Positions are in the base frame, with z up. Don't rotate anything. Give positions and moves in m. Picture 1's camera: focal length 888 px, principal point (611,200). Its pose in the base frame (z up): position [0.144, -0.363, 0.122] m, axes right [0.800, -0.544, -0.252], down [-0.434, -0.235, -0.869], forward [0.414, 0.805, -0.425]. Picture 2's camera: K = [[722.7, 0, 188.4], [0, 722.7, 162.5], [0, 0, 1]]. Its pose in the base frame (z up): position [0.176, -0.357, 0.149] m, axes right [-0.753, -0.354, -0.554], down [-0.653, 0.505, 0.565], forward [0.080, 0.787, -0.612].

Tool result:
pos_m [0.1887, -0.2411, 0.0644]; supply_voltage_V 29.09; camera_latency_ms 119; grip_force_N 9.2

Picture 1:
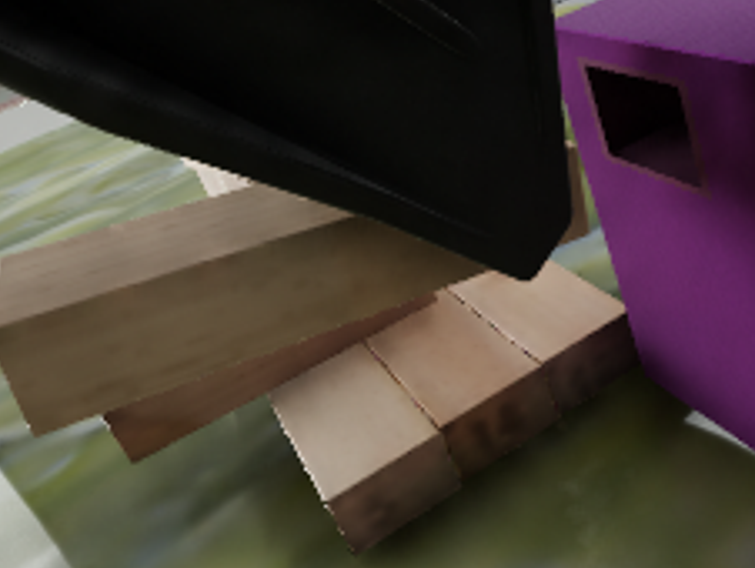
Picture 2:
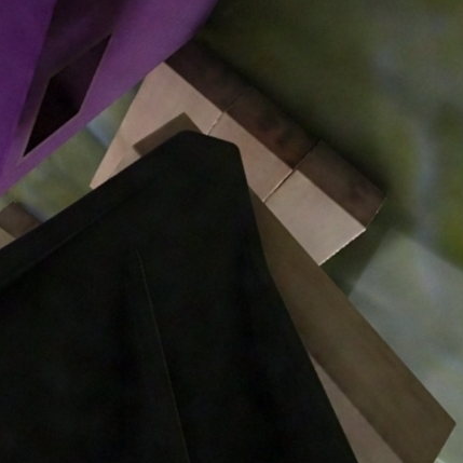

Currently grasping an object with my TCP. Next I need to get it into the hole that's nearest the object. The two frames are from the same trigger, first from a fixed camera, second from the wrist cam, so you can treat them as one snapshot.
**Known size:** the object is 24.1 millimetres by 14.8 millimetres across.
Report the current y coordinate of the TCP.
-0.2411 m
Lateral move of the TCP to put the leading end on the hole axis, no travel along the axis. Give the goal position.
[0.1887, -0.2413, 0.0644]
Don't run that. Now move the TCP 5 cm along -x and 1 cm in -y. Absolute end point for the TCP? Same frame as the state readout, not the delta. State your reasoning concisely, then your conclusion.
Now at [0.1887, -0.2411, 0.0644]
Move by [-0.0500, -0.0100, 0.0000]
x: 0.1887 - 0.0500 = 0.1387
y: -0.2411 - 0.0100 = -0.2511
z: 0.0644 + 0.0000 = 0.0644
So: [0.1387, -0.2511, 0.0644]
